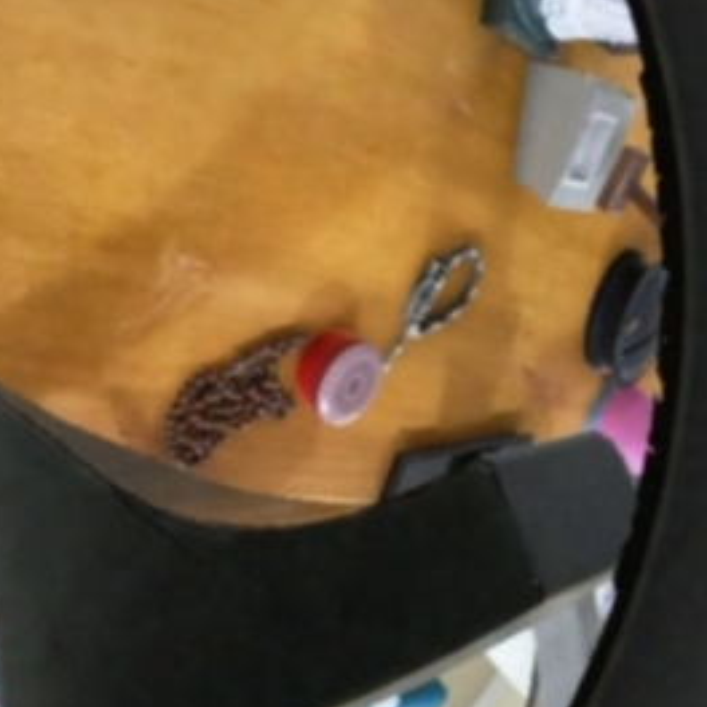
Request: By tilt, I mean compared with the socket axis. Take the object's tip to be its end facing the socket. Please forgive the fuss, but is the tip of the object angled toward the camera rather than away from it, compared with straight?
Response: Yes
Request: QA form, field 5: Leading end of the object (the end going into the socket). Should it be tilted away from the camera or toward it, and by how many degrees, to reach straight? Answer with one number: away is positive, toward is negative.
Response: 4°
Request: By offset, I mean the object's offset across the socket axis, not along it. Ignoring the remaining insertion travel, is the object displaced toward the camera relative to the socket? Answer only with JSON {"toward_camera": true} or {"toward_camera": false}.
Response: {"toward_camera": false}
